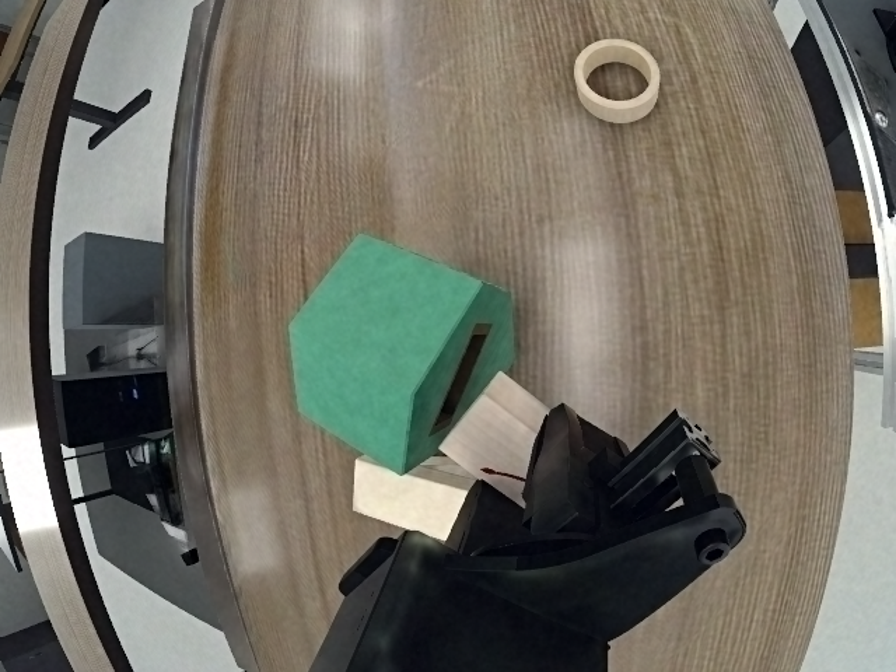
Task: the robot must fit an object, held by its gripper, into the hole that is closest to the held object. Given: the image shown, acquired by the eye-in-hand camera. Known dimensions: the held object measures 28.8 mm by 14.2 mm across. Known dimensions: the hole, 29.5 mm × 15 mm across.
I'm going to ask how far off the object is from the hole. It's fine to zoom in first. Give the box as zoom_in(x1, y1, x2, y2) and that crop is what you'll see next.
zoom_in(380, 270, 620, 510)
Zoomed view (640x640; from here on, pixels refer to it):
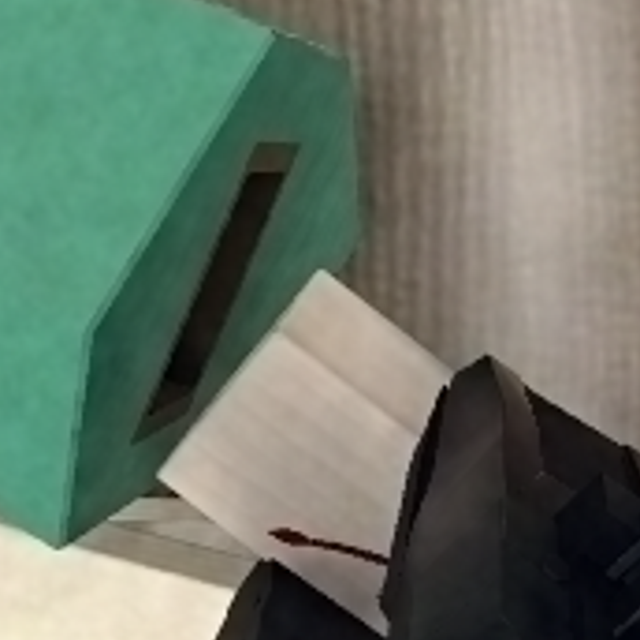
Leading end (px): (235, 375)
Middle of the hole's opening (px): (218, 291)
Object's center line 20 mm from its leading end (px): (374, 482)
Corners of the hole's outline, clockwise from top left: (247, 172), (286, 170), (192, 392), (145, 417)
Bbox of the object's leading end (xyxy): [152, 264, 322, 478]
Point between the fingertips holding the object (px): (438, 515)
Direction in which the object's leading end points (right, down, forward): [-0.79, -0.61, 0.11]
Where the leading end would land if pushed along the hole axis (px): (187, 350)
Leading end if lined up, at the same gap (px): (265, 315)

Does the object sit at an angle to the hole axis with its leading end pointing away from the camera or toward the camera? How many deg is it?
Toward, 13.1 deg

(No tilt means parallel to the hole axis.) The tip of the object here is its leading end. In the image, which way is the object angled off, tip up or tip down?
Tip up

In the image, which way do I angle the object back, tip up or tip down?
Tip down

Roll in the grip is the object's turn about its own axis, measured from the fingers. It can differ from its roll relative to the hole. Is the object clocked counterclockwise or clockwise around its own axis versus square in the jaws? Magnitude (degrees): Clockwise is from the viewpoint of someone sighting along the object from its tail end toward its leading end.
Counterclockwise, 10.9 deg

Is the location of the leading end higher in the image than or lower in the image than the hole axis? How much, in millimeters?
Lower, 7.6 mm

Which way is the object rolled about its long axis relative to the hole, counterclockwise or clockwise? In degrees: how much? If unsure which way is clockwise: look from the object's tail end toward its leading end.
Counterclockwise, 24.4 deg
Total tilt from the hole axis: 17.1 deg
